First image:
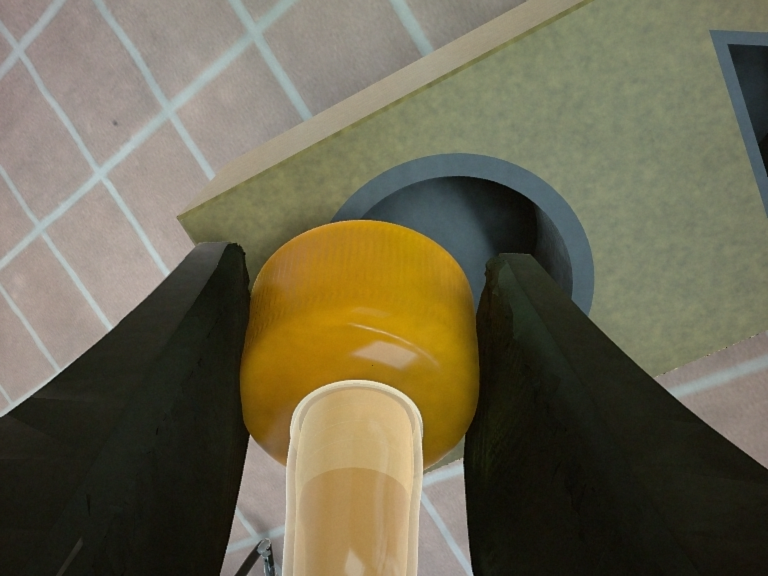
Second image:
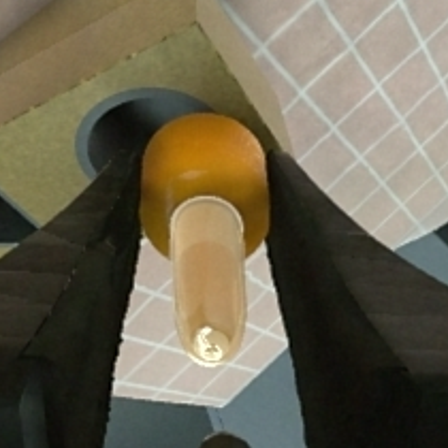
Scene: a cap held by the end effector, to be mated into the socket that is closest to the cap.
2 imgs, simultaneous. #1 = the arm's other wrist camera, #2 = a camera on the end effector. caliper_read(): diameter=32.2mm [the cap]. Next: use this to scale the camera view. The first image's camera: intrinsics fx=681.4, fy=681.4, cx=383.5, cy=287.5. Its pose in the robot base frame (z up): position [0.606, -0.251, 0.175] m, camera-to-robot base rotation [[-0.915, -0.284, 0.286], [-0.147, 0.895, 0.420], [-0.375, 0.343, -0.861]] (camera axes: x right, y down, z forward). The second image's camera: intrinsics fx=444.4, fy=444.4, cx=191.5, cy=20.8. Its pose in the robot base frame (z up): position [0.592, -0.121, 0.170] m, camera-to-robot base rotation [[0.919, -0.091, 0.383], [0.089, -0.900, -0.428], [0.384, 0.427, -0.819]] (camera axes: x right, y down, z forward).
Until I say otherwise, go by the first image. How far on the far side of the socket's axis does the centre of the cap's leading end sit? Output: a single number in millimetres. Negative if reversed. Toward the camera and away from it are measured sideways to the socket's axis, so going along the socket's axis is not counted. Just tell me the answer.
-1.3
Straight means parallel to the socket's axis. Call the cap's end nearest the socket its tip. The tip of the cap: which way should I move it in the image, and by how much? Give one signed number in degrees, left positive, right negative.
2°
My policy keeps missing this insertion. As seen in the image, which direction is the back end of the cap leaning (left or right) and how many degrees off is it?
Left, 2 degrees
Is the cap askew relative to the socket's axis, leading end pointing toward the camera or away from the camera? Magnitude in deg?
toward, 12°
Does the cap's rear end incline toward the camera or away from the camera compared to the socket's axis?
away
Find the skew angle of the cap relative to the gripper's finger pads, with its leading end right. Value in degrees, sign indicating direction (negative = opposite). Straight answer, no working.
2
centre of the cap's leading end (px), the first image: (362,312)
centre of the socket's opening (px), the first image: (452,294)
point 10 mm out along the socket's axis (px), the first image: (458,322)
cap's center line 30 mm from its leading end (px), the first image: (352,477)
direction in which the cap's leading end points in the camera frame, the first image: [0.01, -0.58, 0.82]
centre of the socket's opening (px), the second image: (153,151)
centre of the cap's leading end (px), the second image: (203,166)
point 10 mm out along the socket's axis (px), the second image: (151,179)
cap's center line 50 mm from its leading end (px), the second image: (214,353)
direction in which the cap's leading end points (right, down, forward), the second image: [-0.01, -0.27, 0.96]
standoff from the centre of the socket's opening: 6.5 mm
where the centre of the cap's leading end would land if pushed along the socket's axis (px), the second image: (202,149)
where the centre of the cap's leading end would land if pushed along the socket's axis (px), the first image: (363,294)
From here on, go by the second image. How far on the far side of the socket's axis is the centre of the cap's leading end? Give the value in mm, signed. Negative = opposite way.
-1.2
